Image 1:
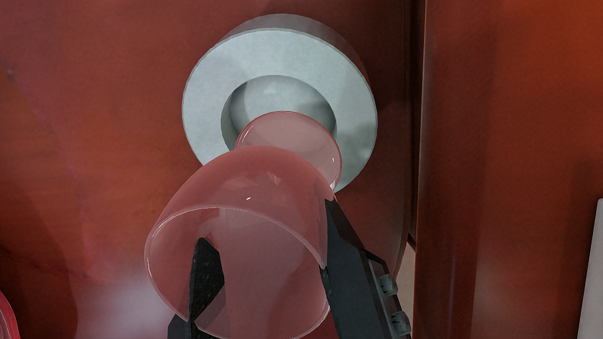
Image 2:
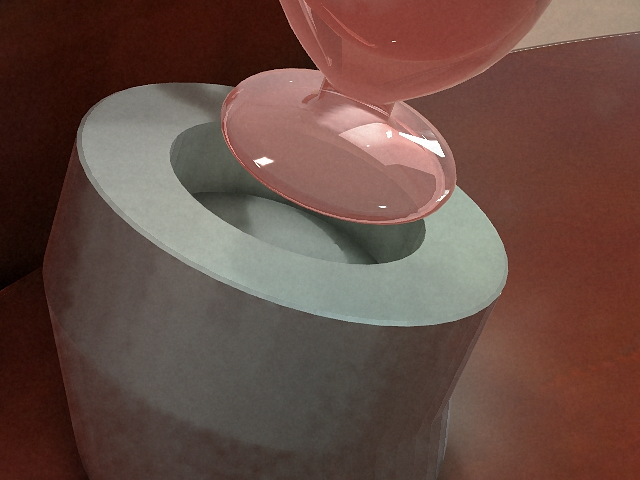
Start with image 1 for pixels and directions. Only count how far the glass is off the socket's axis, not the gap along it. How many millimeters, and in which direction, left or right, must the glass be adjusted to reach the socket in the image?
8.6 mm, left
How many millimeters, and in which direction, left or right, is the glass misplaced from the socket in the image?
8.6 mm, right
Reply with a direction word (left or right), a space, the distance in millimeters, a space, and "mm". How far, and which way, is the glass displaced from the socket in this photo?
right 8.6 mm
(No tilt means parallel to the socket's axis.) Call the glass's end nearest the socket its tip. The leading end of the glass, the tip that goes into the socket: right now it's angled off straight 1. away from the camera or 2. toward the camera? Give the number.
1
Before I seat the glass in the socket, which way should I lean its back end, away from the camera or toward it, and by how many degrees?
Away from the camera, by 6 degrees.
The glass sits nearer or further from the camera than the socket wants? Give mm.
Further, 13.7 mm.
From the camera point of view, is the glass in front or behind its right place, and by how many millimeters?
Behind, 13.7 mm
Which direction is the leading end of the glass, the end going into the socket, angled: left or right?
right
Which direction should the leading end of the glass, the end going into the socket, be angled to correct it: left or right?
left
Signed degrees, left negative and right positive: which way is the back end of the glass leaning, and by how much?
-6°
